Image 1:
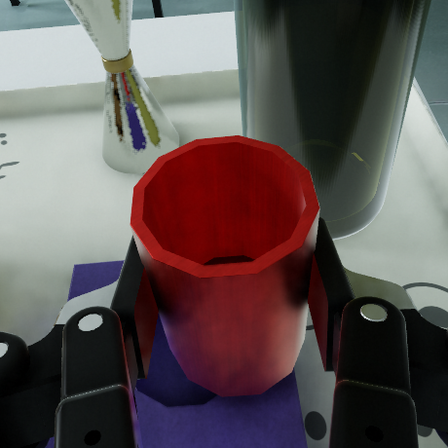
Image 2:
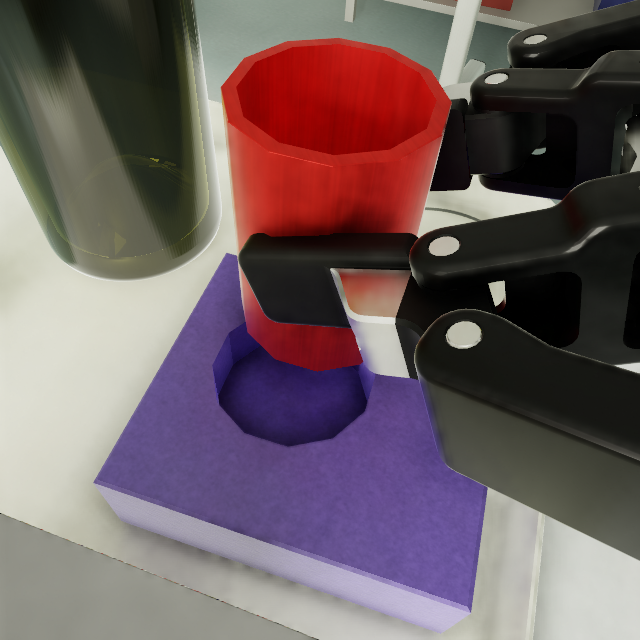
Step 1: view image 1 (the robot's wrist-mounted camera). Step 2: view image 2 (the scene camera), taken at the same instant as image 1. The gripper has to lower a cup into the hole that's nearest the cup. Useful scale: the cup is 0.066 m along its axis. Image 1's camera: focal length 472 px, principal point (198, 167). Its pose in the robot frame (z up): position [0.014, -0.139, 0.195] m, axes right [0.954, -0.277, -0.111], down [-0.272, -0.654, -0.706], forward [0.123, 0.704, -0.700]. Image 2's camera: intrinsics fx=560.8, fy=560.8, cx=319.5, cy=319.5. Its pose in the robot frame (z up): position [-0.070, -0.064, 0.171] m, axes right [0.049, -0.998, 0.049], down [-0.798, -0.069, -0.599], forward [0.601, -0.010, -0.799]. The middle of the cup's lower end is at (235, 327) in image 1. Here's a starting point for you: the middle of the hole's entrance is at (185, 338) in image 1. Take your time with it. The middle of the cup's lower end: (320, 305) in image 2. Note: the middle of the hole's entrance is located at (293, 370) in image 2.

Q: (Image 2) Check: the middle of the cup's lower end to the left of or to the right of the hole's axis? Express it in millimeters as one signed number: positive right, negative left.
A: 7
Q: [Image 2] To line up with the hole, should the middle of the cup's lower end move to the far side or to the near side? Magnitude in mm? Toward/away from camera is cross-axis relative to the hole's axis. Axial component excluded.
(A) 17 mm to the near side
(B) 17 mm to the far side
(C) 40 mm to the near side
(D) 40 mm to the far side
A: A
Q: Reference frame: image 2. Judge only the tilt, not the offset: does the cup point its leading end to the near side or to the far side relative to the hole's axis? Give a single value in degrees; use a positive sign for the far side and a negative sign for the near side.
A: -0.5
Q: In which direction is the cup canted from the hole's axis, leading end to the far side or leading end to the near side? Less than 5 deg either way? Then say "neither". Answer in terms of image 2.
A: neither
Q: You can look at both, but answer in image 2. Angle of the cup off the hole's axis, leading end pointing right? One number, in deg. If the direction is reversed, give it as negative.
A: 0.2
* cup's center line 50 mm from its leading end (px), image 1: (226, 237)
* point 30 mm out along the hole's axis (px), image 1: (172, 294)
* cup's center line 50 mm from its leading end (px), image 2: (331, 161)
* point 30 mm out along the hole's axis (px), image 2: (295, 304)
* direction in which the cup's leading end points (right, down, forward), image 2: [-0.05, 0.61, 0.79]
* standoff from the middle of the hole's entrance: 9 mm
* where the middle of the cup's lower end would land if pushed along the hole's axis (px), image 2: (319, 323)
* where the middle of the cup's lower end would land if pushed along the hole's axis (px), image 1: (236, 339)
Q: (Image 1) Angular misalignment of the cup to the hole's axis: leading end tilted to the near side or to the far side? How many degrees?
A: near side, 0.3 deg
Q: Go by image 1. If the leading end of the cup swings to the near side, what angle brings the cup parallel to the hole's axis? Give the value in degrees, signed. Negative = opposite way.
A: -0.3
